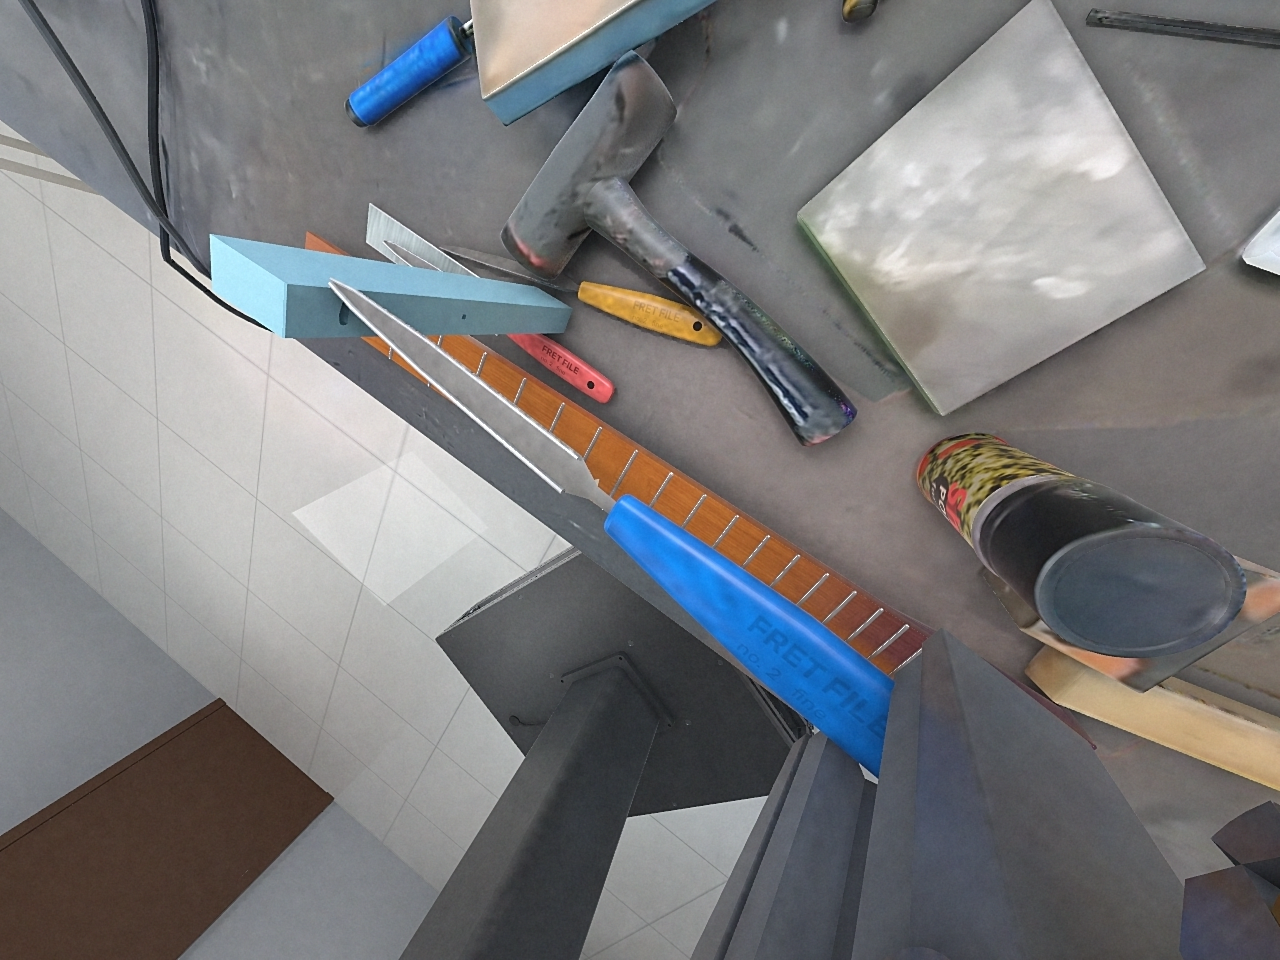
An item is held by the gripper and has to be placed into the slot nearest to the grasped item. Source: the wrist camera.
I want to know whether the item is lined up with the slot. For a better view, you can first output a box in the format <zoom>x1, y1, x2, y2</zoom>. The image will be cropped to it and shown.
<zoom>280, 200, 440, 360</zoom>
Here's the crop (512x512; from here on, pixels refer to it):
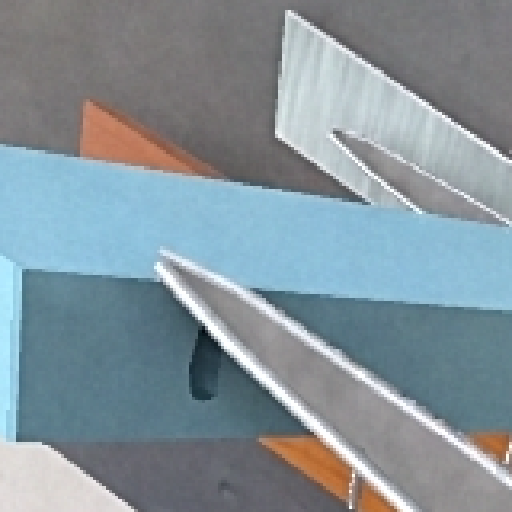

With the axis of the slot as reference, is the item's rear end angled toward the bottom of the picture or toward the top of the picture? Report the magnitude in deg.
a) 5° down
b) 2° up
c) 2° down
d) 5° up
a

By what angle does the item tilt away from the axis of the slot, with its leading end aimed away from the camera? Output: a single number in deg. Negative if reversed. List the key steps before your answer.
Leading end at (163, 262)
30 mm back along its center line: (363, 425)
If it were straight, that would be at (417, 424)
The difference has a component of 40.1 px nearer to the camera
At about 9.28 px/mm, that's 40.1 / 9.28 = 4.3 mm
Its rear end leans asin(4.3 / 30) = 8° that way, so its leading end points further from the camera
Final answer: 8

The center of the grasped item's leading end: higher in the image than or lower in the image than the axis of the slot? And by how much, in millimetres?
Higher, 5.7 mm

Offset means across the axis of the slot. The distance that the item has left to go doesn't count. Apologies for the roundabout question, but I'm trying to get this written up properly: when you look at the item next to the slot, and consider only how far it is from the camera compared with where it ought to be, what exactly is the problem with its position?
It's too close to the camera

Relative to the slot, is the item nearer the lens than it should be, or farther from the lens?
Nearer
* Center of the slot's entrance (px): (204, 360)
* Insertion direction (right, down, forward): [-0.84, -0.53, 0.12]
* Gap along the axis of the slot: 0.9 mm
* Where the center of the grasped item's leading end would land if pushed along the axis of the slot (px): (156, 257)
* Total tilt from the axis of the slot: 10°
